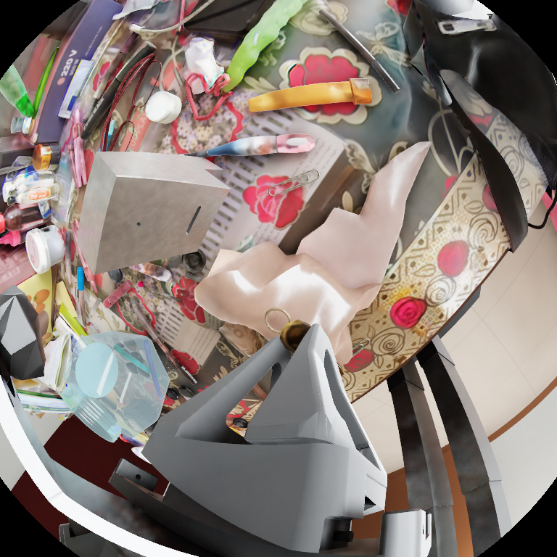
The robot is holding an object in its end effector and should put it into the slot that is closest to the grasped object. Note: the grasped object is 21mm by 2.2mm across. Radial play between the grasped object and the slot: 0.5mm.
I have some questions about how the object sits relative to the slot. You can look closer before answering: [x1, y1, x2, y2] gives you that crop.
[170, 170, 410, 410]
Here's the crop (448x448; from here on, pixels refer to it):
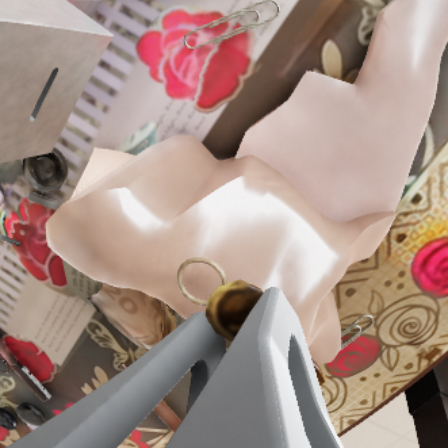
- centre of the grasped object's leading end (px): (181, 264)
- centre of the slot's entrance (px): (43, 95)
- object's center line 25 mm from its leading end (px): (247, 320)
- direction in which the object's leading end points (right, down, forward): [-0.76, -0.65, 0.09]
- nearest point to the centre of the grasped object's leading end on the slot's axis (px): (202, 240)
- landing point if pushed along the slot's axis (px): (24, 115)
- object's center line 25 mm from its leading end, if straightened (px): (246, 322)
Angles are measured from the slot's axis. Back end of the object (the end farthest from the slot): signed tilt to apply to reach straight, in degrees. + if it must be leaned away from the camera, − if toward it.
-4°
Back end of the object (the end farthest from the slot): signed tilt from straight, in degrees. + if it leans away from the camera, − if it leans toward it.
4°
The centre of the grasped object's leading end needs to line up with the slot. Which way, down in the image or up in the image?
up
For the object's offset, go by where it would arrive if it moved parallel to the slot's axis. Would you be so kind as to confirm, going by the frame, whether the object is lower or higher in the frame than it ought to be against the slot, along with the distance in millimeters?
Lower, 9.2 mm
